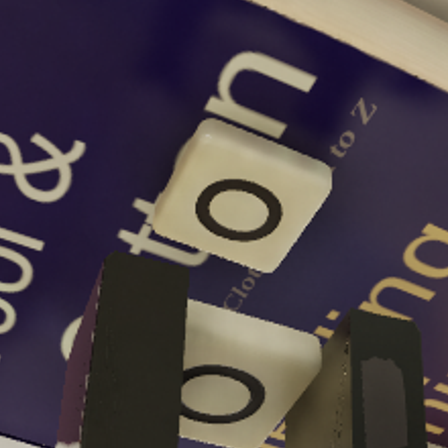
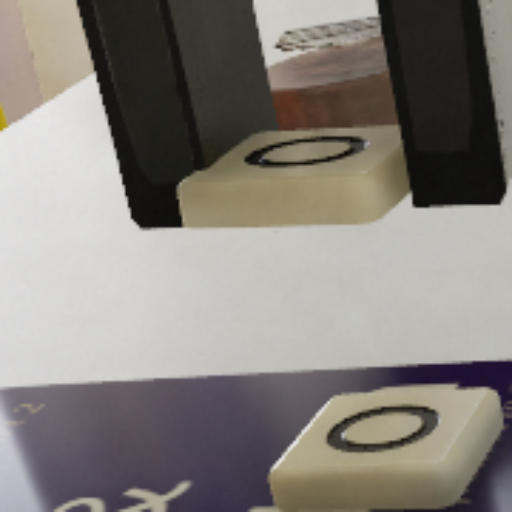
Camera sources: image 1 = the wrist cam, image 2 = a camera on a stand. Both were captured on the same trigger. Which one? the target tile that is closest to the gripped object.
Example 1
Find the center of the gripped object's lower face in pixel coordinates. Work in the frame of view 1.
(214, 366)

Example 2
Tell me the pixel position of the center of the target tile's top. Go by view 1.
(239, 210)

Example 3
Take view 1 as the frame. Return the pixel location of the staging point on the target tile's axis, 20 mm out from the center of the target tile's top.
(232, 319)

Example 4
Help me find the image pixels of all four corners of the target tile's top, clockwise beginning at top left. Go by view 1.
(201, 132), (337, 186), (272, 279), (146, 234)

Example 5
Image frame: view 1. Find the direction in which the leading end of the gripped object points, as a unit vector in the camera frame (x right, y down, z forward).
[-0.04, -0.79, 0.61]

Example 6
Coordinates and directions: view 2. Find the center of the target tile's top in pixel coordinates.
(384, 427)

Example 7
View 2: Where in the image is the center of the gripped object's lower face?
(313, 197)

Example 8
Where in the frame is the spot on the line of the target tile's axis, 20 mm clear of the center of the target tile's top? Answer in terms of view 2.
(342, 239)

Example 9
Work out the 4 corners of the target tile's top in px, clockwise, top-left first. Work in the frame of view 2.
(329, 391), (502, 383), (446, 468), (259, 474)

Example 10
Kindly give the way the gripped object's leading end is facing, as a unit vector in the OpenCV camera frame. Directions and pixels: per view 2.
[0.13, 0.92, 0.37]

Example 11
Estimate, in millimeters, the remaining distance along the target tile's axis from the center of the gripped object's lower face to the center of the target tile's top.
25 mm

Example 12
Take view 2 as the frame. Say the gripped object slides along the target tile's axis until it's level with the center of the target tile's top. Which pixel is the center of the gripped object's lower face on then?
(368, 441)

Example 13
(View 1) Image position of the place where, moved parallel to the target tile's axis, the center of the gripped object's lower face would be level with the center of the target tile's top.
(225, 224)

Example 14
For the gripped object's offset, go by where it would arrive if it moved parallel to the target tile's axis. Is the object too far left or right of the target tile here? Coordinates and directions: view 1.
left

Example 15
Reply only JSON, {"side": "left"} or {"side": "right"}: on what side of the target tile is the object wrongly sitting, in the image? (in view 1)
{"side": "left"}

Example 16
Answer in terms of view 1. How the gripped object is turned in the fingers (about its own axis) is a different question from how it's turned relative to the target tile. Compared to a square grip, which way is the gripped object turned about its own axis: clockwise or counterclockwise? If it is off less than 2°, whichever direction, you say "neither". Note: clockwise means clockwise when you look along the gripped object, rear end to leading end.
Clockwise

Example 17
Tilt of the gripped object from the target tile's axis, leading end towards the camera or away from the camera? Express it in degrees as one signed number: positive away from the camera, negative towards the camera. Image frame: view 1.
1

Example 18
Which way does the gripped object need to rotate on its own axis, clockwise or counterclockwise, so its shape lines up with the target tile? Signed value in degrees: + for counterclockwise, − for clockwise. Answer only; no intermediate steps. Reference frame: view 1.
0

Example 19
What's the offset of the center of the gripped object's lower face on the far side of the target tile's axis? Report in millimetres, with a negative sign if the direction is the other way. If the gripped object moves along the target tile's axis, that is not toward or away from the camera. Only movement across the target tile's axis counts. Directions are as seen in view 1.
3

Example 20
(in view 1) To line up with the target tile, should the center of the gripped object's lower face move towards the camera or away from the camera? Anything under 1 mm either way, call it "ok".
Towards

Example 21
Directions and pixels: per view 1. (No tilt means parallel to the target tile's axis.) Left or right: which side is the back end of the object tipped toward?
Right
